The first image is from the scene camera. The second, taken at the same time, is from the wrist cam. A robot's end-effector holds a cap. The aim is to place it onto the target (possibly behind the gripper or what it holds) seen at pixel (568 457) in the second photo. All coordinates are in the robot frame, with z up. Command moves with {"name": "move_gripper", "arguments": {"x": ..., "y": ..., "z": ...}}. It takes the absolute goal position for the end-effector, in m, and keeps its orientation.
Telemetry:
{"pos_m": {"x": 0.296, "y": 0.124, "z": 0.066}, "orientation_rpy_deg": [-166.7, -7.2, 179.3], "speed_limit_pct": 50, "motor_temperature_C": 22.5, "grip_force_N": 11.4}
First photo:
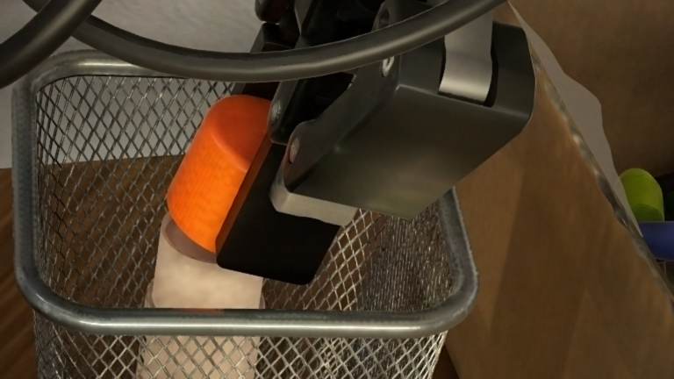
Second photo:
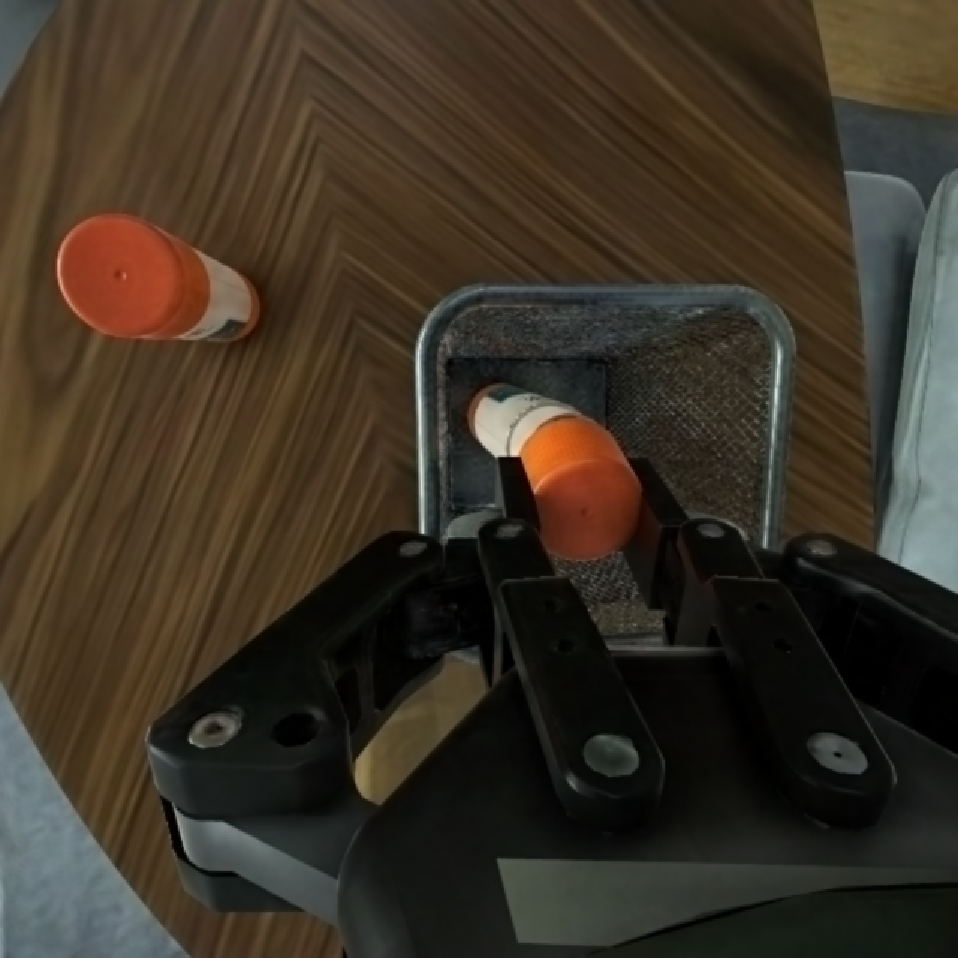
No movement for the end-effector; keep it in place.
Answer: {"name": "move_gripper", "arguments": {"x": 0.296, "y": 0.124, "z": 0.066}}
